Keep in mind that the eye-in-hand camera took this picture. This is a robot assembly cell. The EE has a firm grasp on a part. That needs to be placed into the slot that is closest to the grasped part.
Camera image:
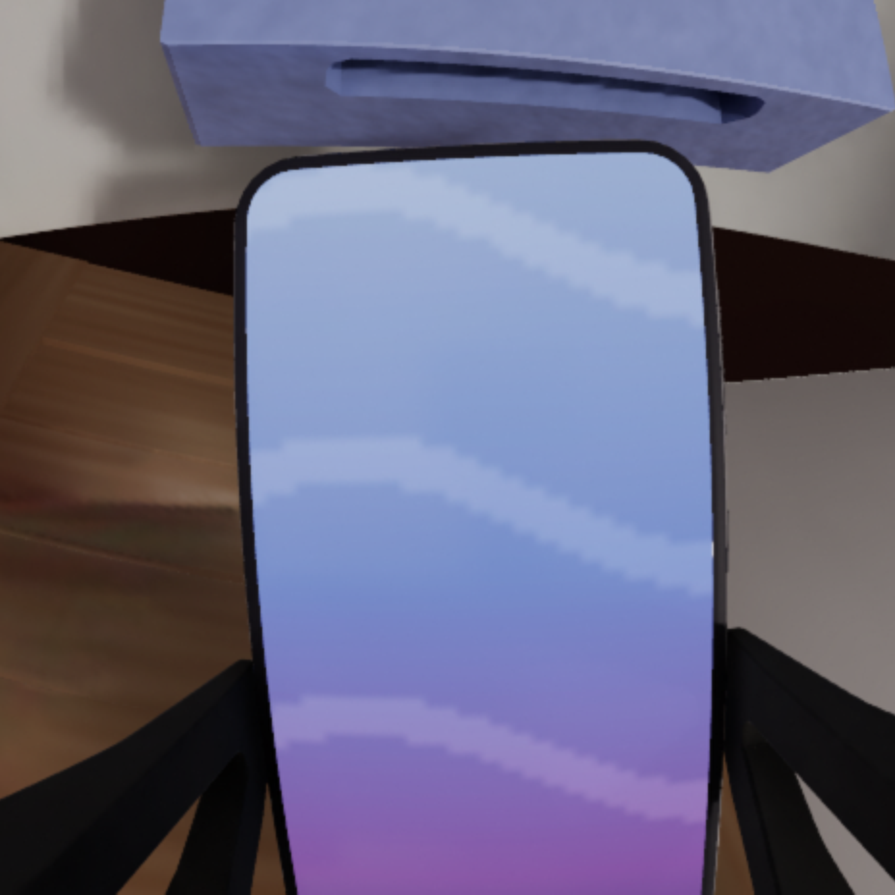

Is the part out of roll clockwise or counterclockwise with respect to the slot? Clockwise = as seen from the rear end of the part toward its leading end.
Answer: Counterclockwise
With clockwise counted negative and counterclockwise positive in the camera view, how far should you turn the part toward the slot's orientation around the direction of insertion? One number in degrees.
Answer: -15°
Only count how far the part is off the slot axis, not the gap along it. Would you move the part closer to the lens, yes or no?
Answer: No
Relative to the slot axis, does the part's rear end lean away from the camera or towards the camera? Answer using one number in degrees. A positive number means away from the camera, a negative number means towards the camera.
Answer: 0
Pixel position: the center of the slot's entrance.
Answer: (561, 90)
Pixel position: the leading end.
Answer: (469, 147)
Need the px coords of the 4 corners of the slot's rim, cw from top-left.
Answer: (328, 58), (775, 99), (734, 125), (324, 95)
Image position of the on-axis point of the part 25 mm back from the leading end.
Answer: (474, 315)
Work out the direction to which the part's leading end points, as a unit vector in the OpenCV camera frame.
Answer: [-0.04, -1.00, 0.08]
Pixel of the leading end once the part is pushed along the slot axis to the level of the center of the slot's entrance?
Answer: (466, 72)
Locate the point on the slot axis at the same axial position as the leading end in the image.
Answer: (565, 161)
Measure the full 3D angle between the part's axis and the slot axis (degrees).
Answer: 0
